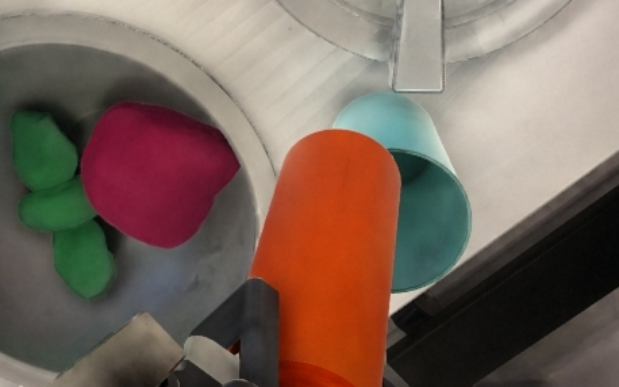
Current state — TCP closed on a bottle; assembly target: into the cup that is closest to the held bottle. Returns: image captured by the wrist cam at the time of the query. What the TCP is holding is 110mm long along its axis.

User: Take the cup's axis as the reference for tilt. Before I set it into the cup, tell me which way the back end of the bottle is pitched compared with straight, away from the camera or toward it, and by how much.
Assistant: Away from the camera by 13.2°

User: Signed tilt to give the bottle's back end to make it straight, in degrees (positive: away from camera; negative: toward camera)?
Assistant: -13.2°

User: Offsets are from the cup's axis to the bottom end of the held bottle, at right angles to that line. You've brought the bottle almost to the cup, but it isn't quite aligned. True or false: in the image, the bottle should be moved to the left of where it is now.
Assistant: False

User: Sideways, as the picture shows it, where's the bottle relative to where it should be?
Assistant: Too far left

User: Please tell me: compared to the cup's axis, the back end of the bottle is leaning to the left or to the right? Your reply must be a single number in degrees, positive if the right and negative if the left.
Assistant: -7.0

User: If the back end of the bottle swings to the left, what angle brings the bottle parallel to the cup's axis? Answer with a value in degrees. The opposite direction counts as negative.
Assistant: -7.0

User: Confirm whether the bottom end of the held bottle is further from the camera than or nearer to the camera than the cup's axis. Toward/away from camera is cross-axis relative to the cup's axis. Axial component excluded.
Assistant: nearer
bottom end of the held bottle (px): [341, 176]
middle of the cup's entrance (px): [390, 223]
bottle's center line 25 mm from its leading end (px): [329, 234]
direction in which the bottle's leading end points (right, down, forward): [0.17, -0.54, 0.83]
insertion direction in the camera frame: [0.07, -0.33, 0.94]
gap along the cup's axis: 6.0 mm
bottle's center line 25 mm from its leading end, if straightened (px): [340, 215]
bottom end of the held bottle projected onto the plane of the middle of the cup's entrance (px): [341, 168]
